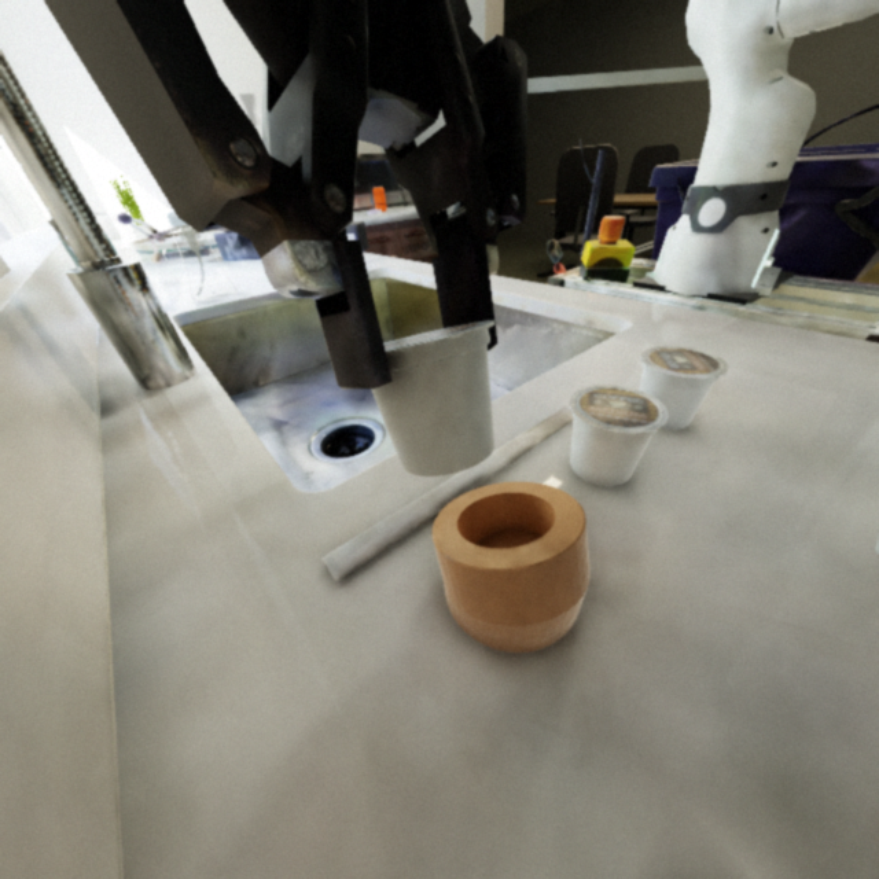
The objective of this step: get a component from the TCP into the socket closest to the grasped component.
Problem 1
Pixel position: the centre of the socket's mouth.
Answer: (504, 517)

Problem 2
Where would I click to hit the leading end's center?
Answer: (447, 454)

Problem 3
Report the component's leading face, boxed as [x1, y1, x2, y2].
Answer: [401, 436, 495, 478]

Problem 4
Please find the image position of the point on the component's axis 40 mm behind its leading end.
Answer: (424, 351)

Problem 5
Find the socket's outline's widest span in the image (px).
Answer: 99 px

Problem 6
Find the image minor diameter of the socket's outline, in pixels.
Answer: 55 px

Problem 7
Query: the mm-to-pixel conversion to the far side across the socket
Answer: 1.3

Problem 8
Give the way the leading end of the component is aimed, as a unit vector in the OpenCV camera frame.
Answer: [0.22, 0.92, 0.34]

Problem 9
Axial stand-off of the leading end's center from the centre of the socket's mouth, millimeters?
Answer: 34 mm

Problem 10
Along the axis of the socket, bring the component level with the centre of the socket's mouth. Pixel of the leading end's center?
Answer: (464, 529)

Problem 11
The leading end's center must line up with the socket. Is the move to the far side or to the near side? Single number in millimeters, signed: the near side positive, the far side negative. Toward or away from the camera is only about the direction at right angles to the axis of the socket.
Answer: -4

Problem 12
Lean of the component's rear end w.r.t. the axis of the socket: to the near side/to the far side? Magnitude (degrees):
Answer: Near side, 1 degree

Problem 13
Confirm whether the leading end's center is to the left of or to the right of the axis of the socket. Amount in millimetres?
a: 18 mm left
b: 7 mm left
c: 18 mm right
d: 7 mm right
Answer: a

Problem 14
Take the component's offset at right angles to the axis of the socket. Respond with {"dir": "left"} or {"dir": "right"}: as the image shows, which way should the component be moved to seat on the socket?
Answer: {"dir": "right"}
